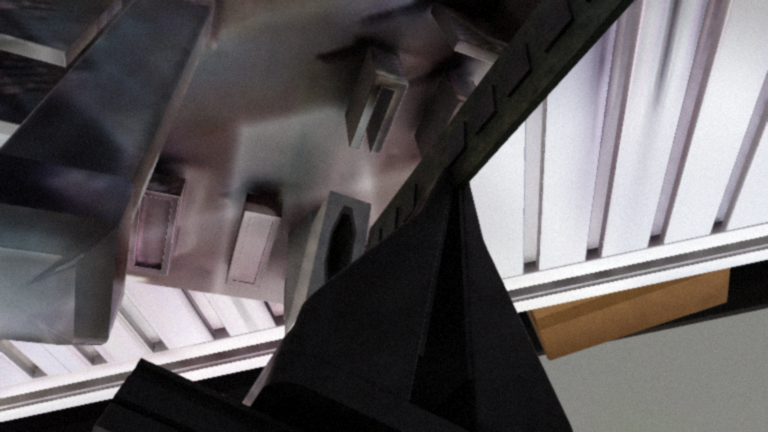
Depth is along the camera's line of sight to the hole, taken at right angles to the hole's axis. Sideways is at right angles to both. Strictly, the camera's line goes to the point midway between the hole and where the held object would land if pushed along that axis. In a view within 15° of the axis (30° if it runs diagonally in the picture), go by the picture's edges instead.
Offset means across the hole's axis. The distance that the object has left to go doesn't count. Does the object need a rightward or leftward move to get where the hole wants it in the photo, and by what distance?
Leftward, 11.5 mm
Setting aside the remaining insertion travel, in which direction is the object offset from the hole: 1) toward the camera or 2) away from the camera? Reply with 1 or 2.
1
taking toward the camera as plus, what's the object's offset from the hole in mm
+6.8 mm
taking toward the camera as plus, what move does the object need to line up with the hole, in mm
-6.8 mm
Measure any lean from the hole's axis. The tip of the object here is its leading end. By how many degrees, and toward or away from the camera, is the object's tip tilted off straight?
3.7 degrees, toward the camera.
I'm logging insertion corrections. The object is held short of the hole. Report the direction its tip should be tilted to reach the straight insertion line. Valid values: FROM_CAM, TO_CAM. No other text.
FROM_CAM
